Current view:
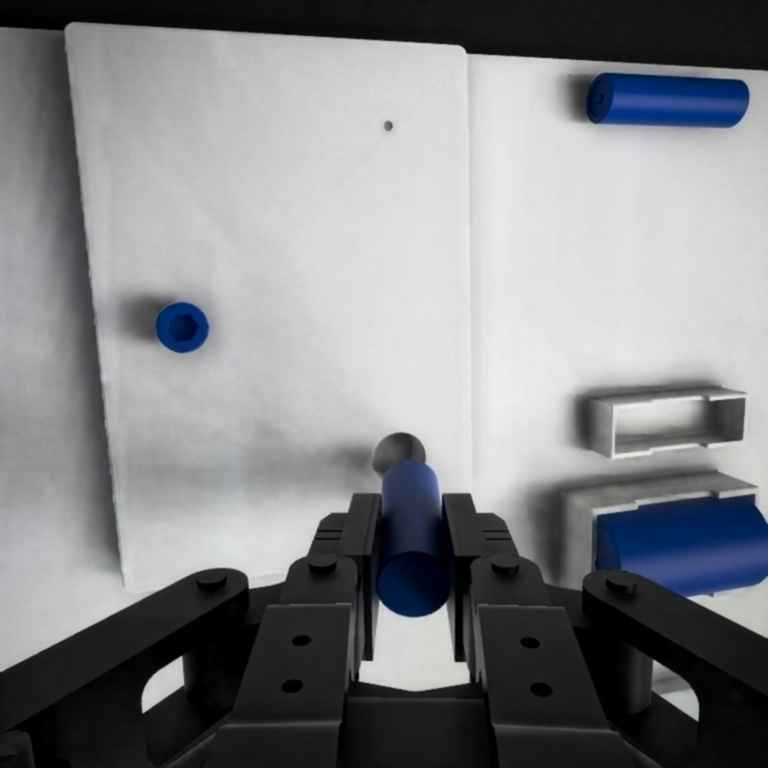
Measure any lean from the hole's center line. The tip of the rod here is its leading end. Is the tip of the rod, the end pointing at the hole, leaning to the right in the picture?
Yes
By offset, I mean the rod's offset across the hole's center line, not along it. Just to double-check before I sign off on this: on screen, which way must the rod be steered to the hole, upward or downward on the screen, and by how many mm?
Upward, 4.3 mm
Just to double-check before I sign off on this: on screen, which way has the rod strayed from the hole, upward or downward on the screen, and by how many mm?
Downward, 4.3 mm
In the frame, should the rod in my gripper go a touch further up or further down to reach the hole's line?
up
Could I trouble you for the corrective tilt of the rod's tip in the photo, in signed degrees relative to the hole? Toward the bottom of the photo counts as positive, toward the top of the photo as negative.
+7°
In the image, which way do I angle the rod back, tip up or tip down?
Tip down
